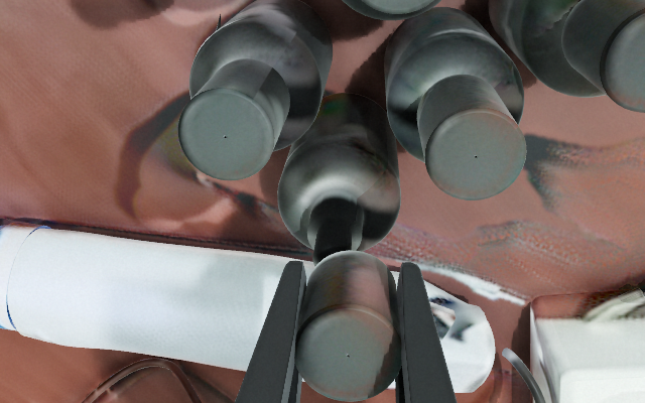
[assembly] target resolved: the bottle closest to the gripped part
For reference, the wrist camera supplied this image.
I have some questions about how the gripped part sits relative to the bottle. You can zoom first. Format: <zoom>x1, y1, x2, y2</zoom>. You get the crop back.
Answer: <zoom>250, 190, 460, 400</zoom>
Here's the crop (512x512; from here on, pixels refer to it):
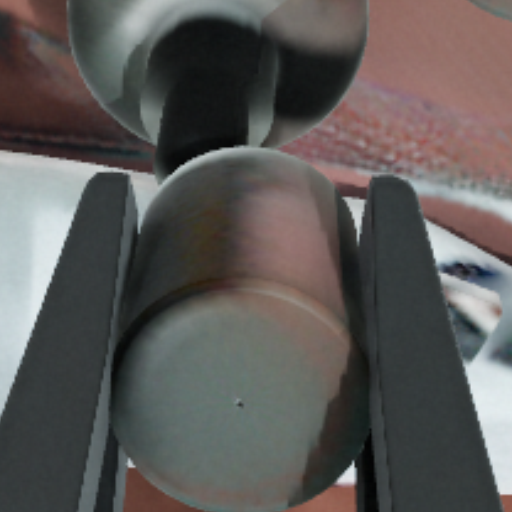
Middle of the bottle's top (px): (199, 168)
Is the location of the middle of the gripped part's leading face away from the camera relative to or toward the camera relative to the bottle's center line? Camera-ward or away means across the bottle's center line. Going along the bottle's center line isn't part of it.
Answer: Away
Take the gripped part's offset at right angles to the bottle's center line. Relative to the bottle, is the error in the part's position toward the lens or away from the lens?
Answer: Away from the lens
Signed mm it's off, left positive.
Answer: -5 mm
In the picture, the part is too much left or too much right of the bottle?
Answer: Too much right
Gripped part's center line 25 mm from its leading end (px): (240, 382)
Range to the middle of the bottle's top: 14.6 cm
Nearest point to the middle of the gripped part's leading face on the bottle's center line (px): (195, 198)
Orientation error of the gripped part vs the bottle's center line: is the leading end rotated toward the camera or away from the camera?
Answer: Away
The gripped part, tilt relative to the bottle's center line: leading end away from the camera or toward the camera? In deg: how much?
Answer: Away, 9 deg
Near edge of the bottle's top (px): (202, 127)
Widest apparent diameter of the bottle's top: 93 px
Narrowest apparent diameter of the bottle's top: 79 px
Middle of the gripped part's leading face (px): (248, 245)
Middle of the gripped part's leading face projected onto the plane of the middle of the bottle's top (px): (250, 214)
